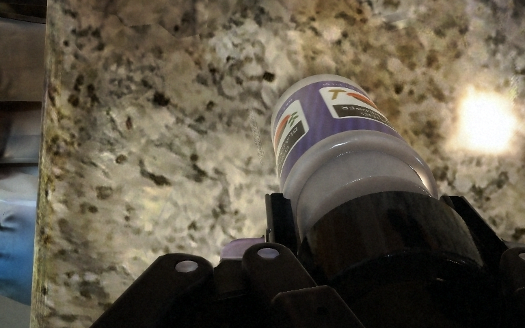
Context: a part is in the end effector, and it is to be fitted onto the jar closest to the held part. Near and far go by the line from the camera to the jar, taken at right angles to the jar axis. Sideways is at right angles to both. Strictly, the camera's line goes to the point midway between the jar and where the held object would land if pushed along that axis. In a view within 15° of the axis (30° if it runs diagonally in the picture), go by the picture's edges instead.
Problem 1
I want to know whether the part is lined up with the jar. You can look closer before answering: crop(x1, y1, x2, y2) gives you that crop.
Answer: crop(240, 48, 520, 328)
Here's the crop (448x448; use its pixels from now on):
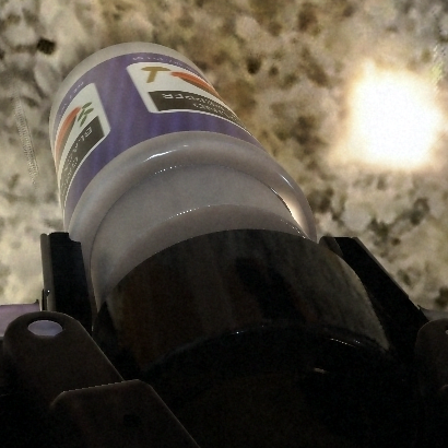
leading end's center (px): (229, 341)
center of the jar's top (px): (216, 311)
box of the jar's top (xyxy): [100, 204, 332, 409]
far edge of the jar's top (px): (255, 400)
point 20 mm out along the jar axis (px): (246, 380)
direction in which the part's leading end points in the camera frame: [-0.01, -0.54, 0.84]
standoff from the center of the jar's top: 6 mm
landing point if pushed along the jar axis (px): (220, 321)

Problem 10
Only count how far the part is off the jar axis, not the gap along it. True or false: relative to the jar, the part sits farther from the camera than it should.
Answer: True

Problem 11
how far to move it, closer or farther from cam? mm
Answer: closer, 2 mm

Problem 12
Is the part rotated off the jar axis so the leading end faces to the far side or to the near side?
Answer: near side

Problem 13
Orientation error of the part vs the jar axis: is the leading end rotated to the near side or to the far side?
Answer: near side

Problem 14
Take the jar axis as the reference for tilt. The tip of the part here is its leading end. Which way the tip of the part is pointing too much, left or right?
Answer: It points too much to the right.

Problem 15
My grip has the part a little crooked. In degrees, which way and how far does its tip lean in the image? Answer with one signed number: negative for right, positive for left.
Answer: -5°

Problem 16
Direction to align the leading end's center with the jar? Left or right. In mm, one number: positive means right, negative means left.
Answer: 0
